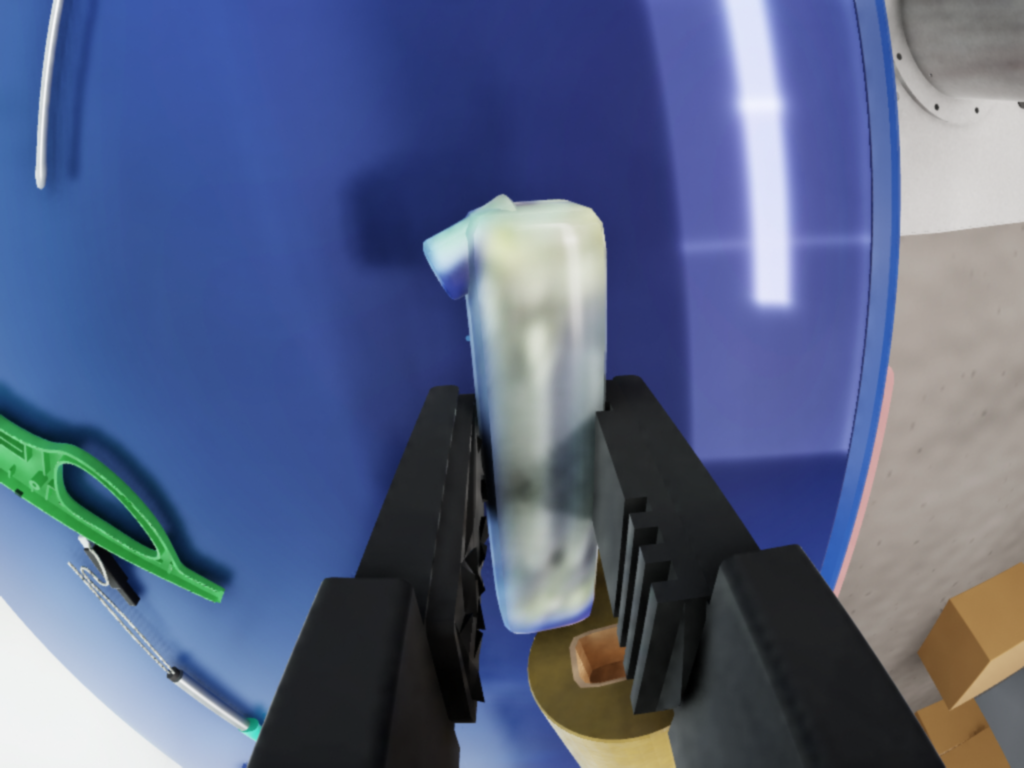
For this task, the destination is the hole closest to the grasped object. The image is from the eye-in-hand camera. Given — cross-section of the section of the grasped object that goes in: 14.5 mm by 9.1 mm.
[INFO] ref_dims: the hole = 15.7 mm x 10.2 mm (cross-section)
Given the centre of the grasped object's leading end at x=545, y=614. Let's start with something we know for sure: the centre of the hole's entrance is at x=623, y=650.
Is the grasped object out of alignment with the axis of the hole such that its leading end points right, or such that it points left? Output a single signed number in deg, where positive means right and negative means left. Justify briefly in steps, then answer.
Leading end at x=545, y=614
50 mm back along its center line: x=532, y=308
If it were straight, that would be at x=418, y=334
The difference has a component of 116.3 px right
At about 9.28 px/mm, that's 116.3 / 9.28 = 12.5 mm
Its tail end leans asin(12.5 / 50) = 14° that way, so its leading end points left
Final answer: -14

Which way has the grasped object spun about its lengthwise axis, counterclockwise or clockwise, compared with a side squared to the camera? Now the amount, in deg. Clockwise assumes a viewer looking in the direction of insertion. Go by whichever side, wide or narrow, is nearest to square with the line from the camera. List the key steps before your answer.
Across its leading end, its midline runs from x=505, y=621 to x=584, y=606
Square to the camera, that would run from x=504, y=615 to x=585, y=612
So it's rolled about 12° counterclockwise
Final answer: Counterclockwise, 12 deg

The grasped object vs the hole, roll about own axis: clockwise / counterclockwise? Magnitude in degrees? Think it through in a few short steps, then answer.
Across its leading end, its midline runs from x=505, y=621 to x=584, y=606
Matched to the hole, that would run from x=504, y=616 to x=585, y=610
So it's rolled about 9° counterclockwise
Final answer: Counterclockwise, 9 deg

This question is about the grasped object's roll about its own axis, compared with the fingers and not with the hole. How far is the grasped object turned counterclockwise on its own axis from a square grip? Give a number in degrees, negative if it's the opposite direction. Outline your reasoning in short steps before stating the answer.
Across its leading end, its midline runs from x=505, y=621 to x=584, y=606
Square in the fingers, that would run from x=504, y=616 to x=585, y=610
So it's rolled about 9° counterclockwise
Final answer: 9

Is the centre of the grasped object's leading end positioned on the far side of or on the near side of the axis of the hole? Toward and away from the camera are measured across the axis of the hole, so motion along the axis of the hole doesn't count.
Far side
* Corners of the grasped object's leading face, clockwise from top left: x=500, y=602, x=577, y=588, x=591, y=624, x=510, y=641
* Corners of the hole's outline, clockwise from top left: x=573, y=637, x=662, y=613, x=677, y=661, x=580, y=687
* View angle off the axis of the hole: 32 deg
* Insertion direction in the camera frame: [0.31, 0.84, 0.44]
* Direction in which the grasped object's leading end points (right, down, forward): [0.06, 0.90, 0.44]
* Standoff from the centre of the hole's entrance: 8.7 mm
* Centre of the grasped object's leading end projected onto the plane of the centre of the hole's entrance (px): x=558, y=642
